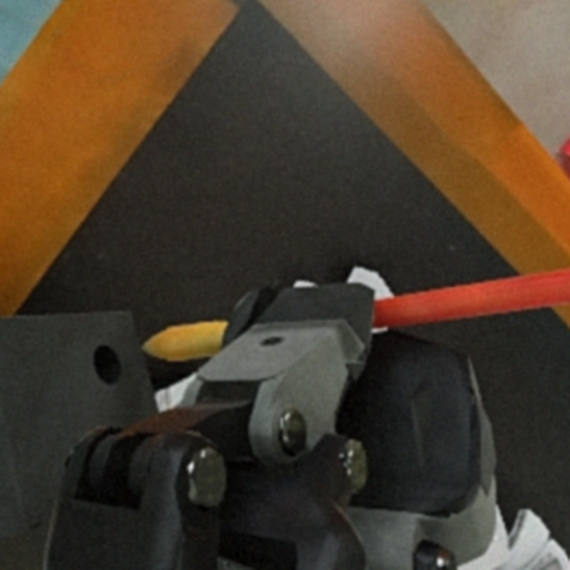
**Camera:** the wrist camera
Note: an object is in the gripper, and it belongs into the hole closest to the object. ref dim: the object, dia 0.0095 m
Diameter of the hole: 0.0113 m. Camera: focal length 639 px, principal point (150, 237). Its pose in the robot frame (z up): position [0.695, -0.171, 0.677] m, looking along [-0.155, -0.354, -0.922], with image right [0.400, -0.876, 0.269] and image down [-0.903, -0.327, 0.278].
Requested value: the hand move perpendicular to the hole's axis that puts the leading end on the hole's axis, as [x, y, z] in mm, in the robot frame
[-1.9, 6.9, 6.9]

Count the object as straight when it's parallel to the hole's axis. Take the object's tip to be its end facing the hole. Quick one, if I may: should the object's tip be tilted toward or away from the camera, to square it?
Toward

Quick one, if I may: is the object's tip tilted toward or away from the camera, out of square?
Away

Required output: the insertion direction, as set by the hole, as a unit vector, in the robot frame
[-0.73, 0.37, -0.57]

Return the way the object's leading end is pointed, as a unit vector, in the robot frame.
[-0.60, 0.42, -0.68]

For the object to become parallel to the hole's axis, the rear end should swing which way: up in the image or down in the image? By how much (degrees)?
9.9° up

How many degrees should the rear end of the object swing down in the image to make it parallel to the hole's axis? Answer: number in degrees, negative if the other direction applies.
-9.9

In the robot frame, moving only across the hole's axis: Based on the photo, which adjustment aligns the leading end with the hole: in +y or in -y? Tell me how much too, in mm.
6.9 mm +y

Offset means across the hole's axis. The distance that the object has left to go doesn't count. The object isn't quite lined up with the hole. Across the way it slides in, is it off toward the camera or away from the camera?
away

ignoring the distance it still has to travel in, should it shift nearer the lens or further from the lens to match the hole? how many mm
nearer the lens, 9.9 mm
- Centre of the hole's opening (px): (107, 364)
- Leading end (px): (141, 348)
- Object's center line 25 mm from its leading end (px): (216, 337)
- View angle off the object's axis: 52.5°
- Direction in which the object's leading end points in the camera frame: [-0.79, 0.21, 0.57]
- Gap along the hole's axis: 5.9 mm
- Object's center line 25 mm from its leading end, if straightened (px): (213, 321)
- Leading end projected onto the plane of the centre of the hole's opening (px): (126, 354)
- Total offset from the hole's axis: 10.0 mm
